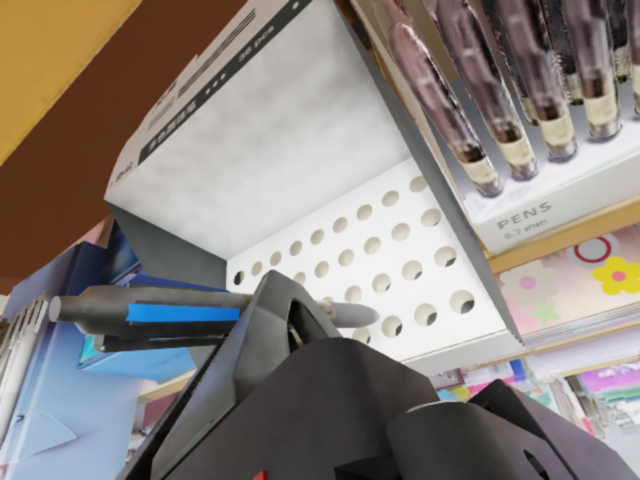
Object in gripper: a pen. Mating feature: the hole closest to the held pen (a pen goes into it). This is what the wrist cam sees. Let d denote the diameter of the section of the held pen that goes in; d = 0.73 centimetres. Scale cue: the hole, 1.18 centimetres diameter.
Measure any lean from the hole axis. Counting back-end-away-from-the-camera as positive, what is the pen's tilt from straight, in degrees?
-9 degrees
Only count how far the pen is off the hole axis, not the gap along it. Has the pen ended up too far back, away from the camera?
Yes
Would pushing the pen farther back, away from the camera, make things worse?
Yes
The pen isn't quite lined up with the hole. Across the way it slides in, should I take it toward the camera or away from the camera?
toward
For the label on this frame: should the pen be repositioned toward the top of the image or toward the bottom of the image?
Bottom
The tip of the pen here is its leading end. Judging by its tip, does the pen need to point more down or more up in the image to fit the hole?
down
